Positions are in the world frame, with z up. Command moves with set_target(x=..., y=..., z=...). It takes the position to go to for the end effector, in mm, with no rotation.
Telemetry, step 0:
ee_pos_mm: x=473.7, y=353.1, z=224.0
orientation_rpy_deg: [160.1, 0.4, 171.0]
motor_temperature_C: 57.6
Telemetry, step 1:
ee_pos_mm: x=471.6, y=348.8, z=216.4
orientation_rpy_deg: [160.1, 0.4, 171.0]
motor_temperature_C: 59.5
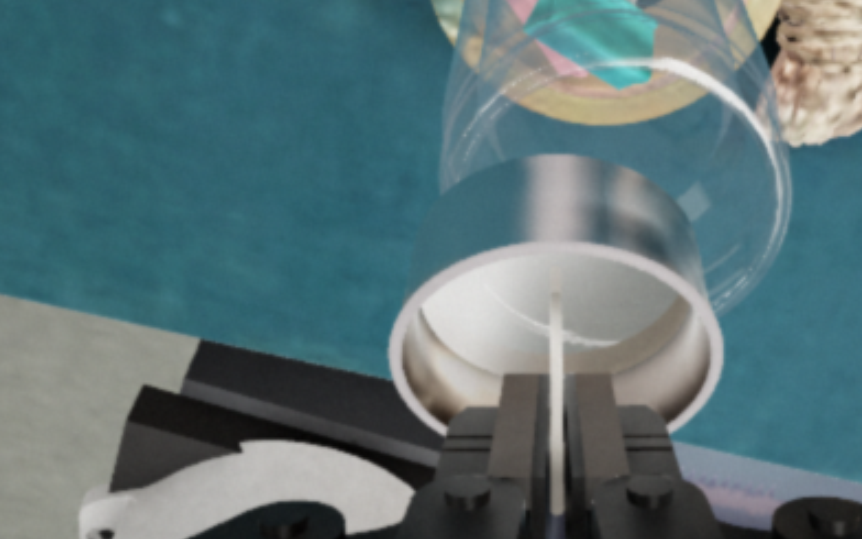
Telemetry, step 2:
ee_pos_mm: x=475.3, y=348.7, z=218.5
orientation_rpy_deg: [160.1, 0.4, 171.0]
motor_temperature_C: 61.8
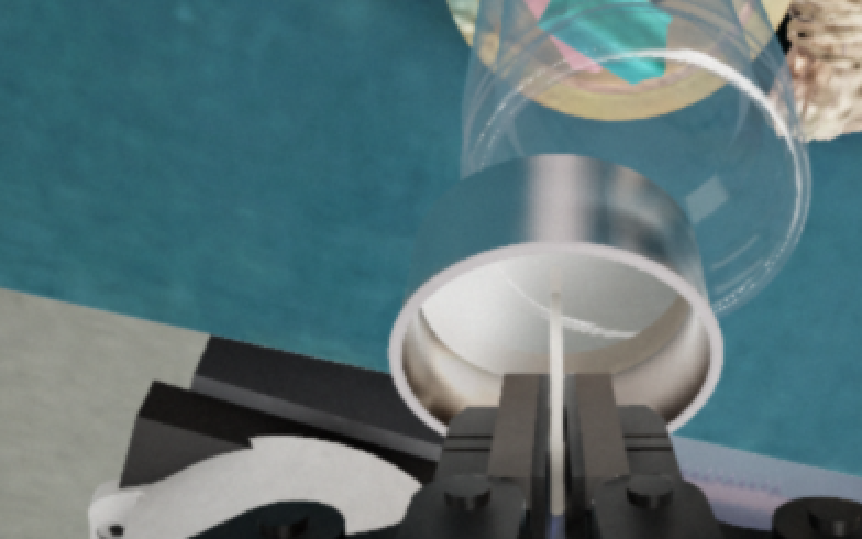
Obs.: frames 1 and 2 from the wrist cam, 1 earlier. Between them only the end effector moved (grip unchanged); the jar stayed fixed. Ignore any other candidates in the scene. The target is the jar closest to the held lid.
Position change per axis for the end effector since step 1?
x=3.7, y=-0.1, z=2.1
